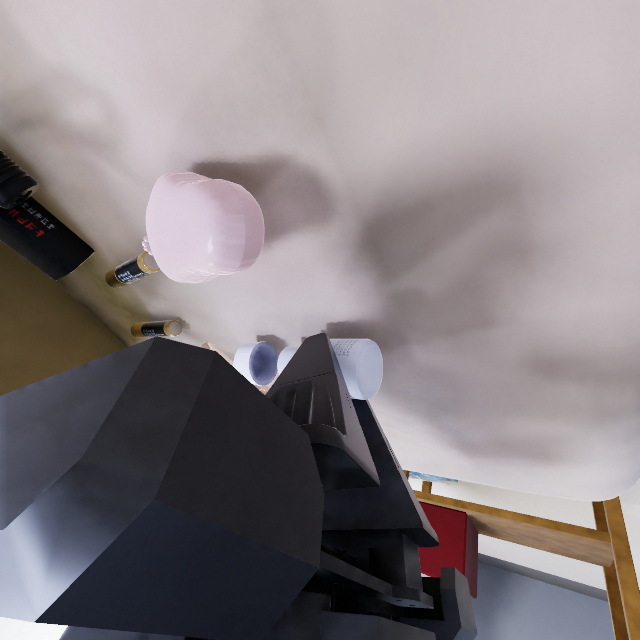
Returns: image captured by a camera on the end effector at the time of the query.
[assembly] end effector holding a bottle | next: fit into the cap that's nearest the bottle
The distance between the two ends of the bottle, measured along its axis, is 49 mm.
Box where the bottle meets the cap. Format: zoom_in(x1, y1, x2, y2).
zoom_in(230, 250, 430, 450)
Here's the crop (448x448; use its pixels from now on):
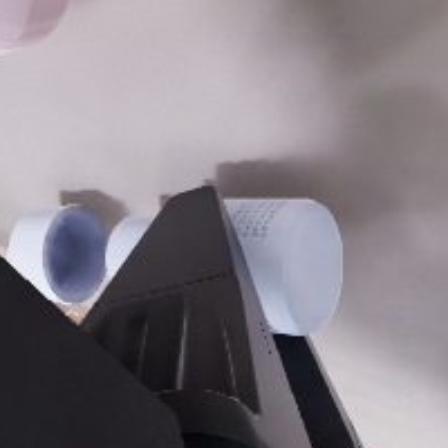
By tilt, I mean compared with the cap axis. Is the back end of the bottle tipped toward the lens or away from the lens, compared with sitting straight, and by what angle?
Toward the lens, 4°
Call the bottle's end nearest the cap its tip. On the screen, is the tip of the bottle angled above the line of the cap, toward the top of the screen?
Yes
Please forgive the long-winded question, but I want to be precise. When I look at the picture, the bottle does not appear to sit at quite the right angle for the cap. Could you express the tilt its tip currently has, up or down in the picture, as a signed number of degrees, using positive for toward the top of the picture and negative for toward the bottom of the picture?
+2°
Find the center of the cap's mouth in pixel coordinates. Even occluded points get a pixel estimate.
(77, 253)
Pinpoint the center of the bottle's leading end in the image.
(134, 255)
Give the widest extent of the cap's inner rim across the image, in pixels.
85 px
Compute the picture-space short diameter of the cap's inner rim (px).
57 px
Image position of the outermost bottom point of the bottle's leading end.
(131, 295)
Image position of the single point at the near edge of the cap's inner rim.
(47, 253)
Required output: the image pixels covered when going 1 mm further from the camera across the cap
2.7
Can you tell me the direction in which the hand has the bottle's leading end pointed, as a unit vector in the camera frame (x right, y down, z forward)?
[-0.80, 0.03, 0.59]
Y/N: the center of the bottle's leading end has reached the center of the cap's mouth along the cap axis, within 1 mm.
no
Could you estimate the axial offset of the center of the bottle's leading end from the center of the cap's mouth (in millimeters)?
17.8 mm
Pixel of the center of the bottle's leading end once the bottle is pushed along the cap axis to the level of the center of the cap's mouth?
(77, 253)
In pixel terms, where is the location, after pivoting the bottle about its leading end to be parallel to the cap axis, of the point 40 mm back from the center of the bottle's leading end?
(287, 258)
